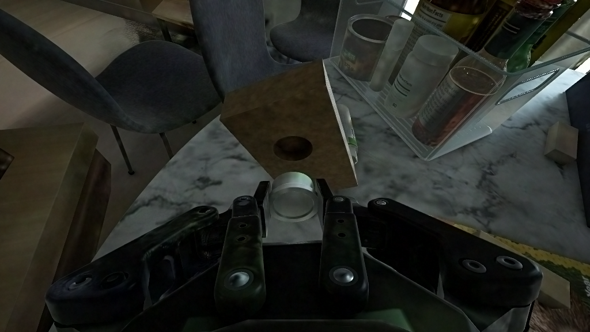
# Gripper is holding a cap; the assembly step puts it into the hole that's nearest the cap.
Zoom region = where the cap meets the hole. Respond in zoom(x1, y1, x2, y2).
zoom(220, 110, 340, 230)
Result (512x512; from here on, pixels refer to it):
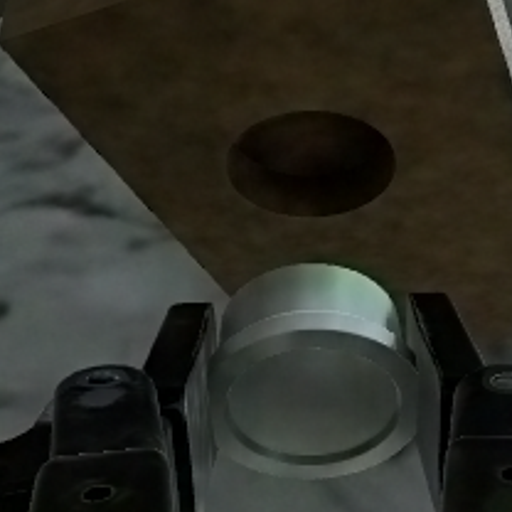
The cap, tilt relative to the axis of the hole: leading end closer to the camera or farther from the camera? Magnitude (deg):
Farther, 16 degrees
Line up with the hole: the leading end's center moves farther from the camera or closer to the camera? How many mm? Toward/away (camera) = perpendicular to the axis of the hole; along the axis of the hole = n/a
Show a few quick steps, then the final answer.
Leading end at [309, 329], hole at [311, 167]
Gap along the axis ≈ 33.2 mm
Pushed straight in, it lands at [308, 168]
Its miss has a component of 0.3 px farther from the camera
Scale that way ≈ 3.43 px/mm
Offset = 0.3 / 3.43 = 0.1 mm
So: Closer, 0.1 mm
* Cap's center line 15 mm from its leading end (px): [312, 400]
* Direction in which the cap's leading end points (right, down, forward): [-0.04, -0.64, 0.77]
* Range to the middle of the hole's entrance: 17.5 cm
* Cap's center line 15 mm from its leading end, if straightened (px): [310, 415]
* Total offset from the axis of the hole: 0.5 mm
